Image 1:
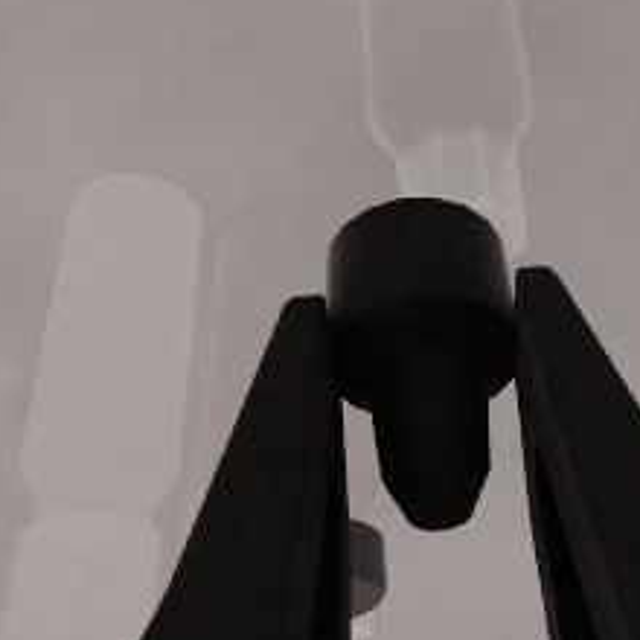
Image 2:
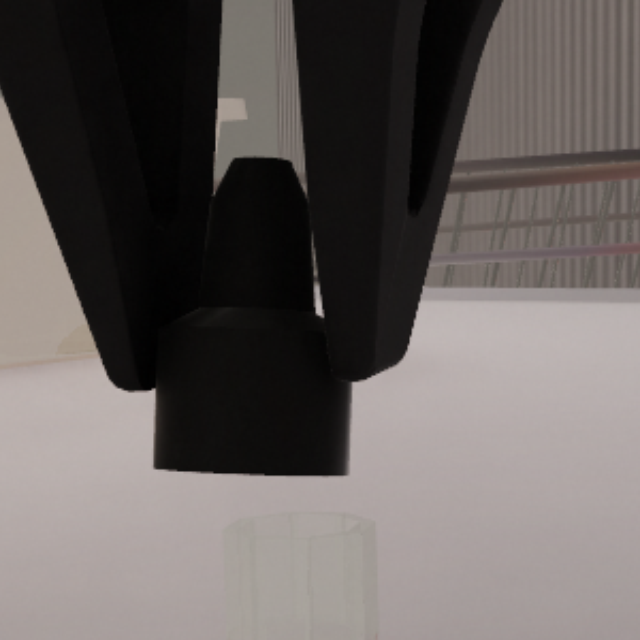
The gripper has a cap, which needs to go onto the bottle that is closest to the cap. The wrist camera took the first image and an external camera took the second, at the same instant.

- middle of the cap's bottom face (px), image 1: (416, 263)
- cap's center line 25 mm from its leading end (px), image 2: (256, 205)
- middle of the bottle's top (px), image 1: (464, 240)
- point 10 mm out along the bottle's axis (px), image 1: (473, 317)
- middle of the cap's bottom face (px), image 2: (250, 473)

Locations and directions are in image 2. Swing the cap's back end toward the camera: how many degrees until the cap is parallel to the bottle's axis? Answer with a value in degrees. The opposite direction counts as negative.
8

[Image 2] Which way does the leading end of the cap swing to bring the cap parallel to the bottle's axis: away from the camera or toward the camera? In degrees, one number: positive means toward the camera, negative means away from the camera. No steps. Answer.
-8
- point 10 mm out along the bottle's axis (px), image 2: (295, 416)
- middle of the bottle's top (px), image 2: (298, 524)
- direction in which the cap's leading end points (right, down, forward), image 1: [-0.14, -0.70, 0.70]

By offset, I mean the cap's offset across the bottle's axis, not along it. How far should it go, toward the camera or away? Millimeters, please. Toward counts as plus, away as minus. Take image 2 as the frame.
+3.8 mm

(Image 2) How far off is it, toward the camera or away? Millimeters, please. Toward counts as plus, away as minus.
-3.8 mm
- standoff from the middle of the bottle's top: 4.3 mm
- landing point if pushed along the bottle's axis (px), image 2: (251, 517)

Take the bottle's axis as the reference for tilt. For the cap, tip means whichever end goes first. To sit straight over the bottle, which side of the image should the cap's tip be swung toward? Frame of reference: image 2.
Right

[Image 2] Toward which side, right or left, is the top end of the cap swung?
right
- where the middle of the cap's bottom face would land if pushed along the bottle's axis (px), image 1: (414, 231)
